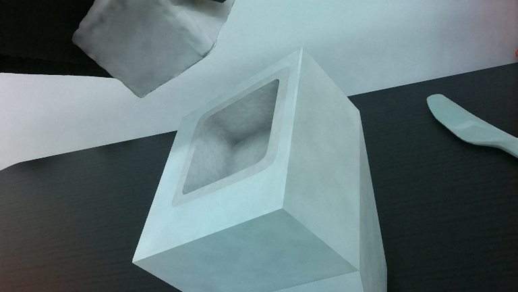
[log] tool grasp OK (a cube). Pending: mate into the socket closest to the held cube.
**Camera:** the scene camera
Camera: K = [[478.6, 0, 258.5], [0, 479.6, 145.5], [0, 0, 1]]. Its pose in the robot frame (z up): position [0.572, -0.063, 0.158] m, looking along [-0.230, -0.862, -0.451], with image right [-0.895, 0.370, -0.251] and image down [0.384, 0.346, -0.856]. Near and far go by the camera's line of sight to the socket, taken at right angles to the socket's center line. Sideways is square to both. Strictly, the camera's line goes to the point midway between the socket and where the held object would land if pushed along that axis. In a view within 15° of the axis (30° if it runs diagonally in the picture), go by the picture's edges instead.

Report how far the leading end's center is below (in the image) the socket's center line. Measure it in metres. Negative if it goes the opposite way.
-0.0134

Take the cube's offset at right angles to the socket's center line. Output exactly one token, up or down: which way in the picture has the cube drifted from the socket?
up

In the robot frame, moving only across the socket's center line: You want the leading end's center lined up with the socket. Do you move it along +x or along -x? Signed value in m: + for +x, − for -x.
0.0118

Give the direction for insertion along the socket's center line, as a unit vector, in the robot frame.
[-0.47, 0.00, -0.88]

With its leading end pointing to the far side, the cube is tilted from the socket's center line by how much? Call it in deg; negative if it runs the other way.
-1

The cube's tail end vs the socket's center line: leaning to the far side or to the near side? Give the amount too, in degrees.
1° to the far side

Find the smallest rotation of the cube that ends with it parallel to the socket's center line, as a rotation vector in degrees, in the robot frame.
[-1, 0, 0]

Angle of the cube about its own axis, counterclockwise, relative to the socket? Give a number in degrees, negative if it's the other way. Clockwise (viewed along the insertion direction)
-3

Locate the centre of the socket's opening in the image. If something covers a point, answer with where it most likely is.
[230, 136]

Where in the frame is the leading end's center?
[193, 44]

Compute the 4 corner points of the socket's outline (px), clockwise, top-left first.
[203, 119], [280, 76], [266, 159], [179, 197]

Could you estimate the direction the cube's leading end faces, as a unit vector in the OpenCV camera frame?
[0.65, 0.57, 0.49]

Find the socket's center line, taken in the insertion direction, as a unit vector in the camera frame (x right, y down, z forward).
[0.65, 0.57, 0.51]

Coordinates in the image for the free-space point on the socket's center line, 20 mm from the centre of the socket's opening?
[186, 98]

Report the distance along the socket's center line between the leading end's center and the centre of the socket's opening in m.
0.0295 m

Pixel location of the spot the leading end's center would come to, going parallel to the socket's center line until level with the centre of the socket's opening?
[258, 105]
